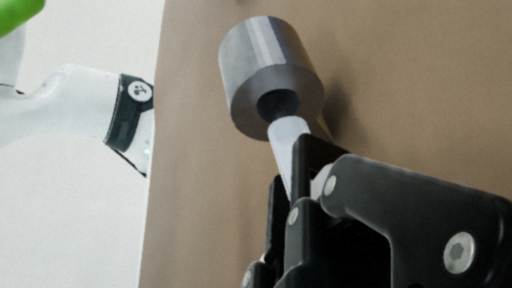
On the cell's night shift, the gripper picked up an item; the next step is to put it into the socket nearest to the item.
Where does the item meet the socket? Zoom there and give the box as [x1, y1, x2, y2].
[230, 70, 330, 170]
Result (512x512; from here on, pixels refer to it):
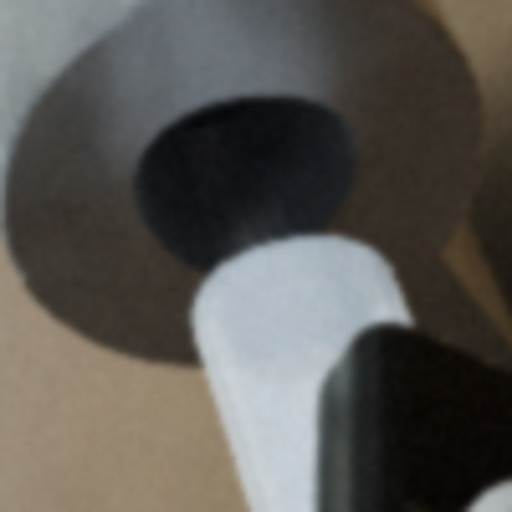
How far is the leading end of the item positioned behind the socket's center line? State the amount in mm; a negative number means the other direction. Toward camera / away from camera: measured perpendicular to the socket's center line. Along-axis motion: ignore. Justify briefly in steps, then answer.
Leading end at (293, 313), socket at (246, 184)
Gap along the axis ≈ 12.5 mm
Pushed straight in, it lands at (258, 212)
Its miss has a component of 29.8 px away from the viewer
Scale that way ≈ 9.6 px/mm
Offset = 29.8 / 9.6 = 3.1 mm
Answer: 3.1
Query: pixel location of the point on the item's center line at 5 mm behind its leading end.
(308, 356)
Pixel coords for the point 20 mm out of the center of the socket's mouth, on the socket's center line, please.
(304, 351)
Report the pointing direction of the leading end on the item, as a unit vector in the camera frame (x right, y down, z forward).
[-0.17, -0.65, 0.74]
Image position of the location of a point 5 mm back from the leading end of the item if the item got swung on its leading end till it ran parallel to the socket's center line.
(308, 357)
